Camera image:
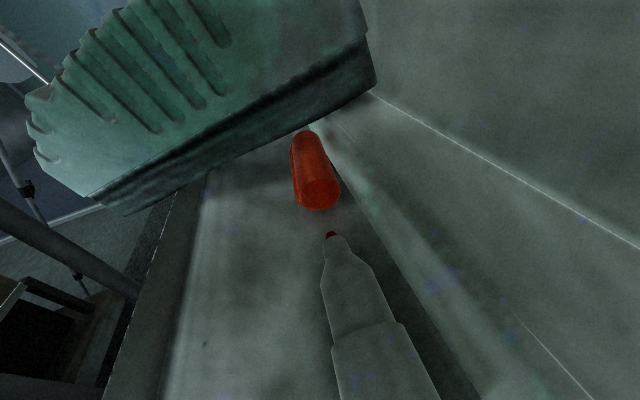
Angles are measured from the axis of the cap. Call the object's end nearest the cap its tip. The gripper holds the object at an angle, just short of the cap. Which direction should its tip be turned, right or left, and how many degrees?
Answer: Right, 3 degrees

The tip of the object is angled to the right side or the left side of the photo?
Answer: It is angled to the left side.

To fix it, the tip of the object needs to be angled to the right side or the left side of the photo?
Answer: It needs to be angled to the right side.
